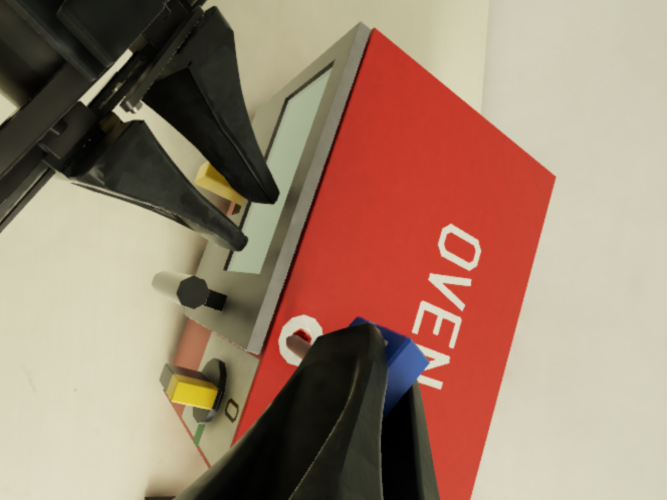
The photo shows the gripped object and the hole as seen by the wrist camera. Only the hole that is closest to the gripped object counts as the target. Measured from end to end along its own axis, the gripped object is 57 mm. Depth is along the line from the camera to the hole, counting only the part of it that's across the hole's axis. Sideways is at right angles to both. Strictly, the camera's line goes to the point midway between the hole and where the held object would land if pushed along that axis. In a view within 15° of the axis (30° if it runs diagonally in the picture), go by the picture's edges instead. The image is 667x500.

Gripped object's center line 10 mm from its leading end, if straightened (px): (301, 344)
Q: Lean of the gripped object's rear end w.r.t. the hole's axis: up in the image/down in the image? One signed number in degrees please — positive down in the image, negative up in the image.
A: 6.7
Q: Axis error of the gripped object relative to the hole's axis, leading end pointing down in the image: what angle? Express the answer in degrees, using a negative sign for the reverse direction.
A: -6.7
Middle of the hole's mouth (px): (301, 340)
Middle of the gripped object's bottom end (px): (288, 338)
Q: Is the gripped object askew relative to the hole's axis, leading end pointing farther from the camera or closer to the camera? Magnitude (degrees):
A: 1.7 degrees farther
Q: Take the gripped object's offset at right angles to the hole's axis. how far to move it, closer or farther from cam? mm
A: farther, 7.7 mm
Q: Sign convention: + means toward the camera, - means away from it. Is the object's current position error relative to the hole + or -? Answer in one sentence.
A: The error is +.
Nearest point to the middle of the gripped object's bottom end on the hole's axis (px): (305, 342)
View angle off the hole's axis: 31.5 degrees
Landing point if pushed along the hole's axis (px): (284, 337)
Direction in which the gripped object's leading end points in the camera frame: [-0.37, -0.14, 0.92]
